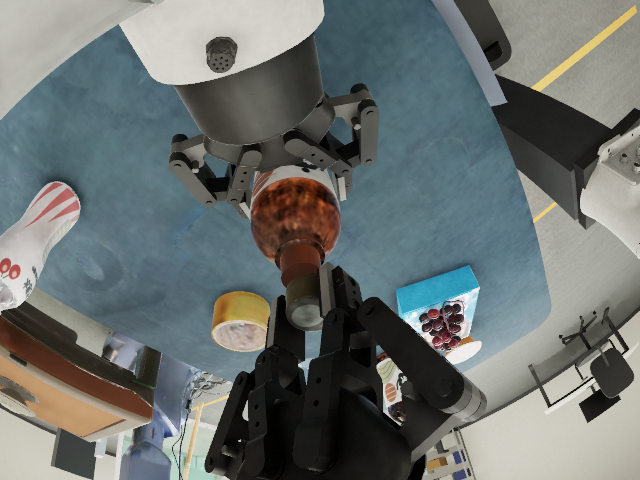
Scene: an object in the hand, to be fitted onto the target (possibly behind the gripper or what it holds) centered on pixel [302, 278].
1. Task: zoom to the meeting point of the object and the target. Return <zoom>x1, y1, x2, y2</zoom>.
<zoom>270, 240, 370, 340</zoom>
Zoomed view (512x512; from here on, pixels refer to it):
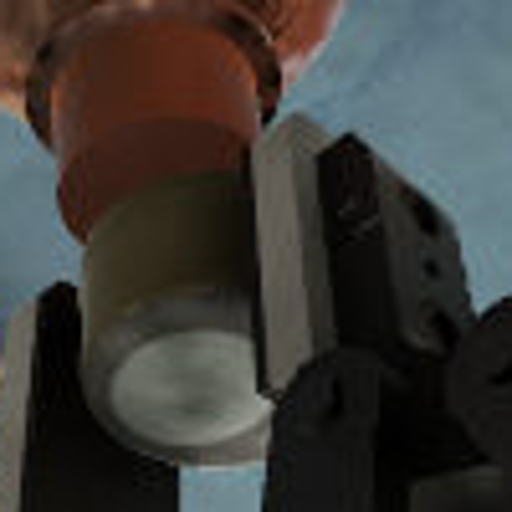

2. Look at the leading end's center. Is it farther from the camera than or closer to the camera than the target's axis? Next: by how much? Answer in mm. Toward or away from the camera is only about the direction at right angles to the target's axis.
farther, 5.0 mm

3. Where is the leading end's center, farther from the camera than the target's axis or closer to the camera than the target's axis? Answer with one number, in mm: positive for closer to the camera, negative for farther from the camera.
-5.0

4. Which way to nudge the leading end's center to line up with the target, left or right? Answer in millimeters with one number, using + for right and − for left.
-4.5

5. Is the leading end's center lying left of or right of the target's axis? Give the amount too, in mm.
right, 4.5 mm

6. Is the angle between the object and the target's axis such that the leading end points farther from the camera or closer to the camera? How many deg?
farther, 5.7 degrees

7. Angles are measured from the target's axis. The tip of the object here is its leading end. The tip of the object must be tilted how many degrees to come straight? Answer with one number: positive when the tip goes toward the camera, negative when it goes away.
+5.7°
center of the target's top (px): (165, 195)
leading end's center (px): (215, 271)
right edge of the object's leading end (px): (349, 260)
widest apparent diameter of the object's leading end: 269 px
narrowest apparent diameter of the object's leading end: 192 px
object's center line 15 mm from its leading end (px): (218, 368)
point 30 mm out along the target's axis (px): (191, 405)
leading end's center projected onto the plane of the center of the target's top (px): (207, 219)
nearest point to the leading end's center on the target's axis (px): (171, 248)
